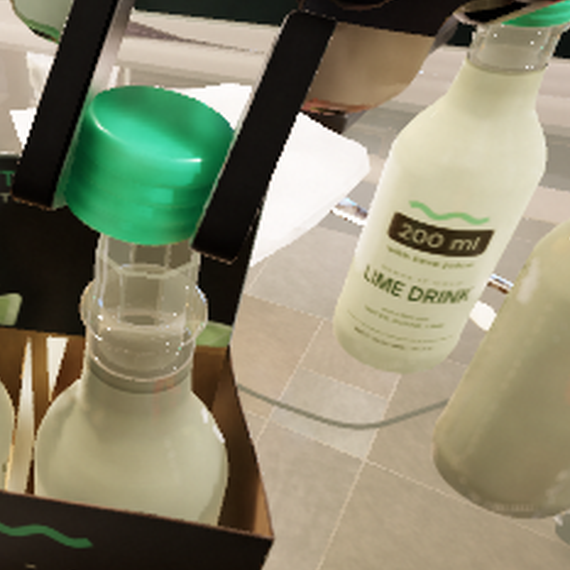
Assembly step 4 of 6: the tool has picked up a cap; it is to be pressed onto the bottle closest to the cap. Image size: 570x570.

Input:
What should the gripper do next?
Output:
Tilt the cap's upper end 12 degrees left, pivoting on its bottom. Move the cap 0.36 cm right and 0.38 cm away from the camera. Then slide it straight on.
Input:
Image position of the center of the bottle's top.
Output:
(148, 246)
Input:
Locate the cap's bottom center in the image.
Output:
(132, 203)
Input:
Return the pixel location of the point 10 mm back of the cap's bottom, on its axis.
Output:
(149, 155)
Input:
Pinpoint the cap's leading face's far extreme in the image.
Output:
(136, 166)
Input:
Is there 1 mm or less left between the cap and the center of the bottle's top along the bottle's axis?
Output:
no
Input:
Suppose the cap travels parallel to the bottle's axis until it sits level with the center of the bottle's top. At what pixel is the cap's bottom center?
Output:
(128, 257)
